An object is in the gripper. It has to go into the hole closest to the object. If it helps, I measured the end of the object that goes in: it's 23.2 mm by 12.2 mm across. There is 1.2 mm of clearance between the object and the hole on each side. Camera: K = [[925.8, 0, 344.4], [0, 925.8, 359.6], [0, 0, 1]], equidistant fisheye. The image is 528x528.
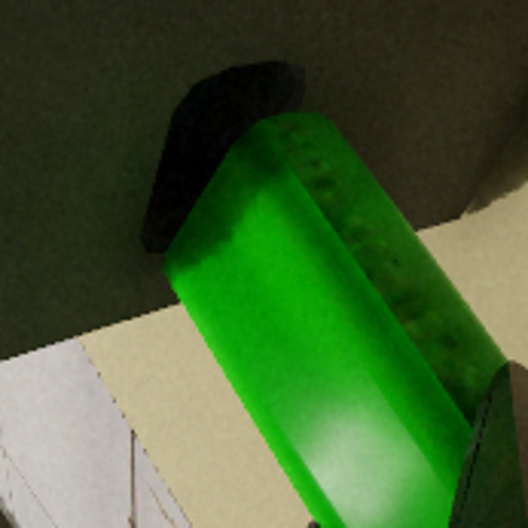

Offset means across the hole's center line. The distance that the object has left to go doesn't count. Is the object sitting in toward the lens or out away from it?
out
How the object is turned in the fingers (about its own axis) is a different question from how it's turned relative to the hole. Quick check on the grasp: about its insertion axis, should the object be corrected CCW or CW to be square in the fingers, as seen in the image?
CW
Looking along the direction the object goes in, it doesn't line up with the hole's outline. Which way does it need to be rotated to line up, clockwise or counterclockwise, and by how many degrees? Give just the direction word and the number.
counterclockwise 13
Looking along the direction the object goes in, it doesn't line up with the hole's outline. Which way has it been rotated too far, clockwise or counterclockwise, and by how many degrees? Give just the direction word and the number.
clockwise 13
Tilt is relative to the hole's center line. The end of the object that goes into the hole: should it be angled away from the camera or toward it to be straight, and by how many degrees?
Away from the camera, 3°
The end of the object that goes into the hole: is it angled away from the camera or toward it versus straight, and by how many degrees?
Toward the camera, 3°
